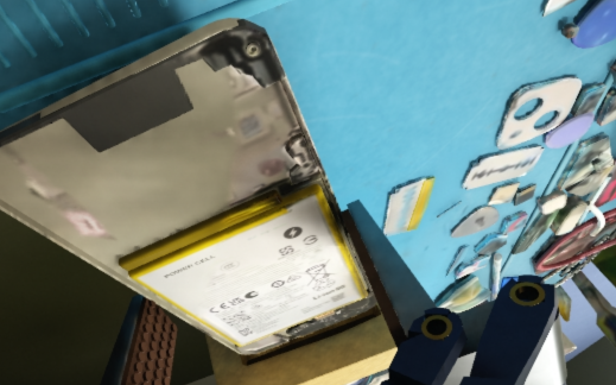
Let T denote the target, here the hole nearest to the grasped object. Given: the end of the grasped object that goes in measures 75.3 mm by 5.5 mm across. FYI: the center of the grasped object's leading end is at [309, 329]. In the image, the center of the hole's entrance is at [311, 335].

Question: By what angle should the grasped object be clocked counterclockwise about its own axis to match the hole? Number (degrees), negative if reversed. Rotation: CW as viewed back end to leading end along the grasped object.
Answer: +3
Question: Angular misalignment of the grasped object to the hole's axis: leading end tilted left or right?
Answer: right
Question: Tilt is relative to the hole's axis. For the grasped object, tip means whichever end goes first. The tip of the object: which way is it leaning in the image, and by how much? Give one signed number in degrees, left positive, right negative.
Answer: -10°
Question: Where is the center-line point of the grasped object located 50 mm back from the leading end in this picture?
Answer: [279, 294]
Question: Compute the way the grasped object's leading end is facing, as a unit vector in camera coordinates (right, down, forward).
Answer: [0.33, 0.51, 0.80]
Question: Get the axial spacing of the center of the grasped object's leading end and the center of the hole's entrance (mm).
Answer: 8.8 mm
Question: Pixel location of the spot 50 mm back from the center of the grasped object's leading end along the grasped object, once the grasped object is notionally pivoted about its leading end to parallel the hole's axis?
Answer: [299, 289]
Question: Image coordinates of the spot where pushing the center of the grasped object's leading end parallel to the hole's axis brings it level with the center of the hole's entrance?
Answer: [311, 334]
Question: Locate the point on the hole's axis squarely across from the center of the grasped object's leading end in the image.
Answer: [309, 329]
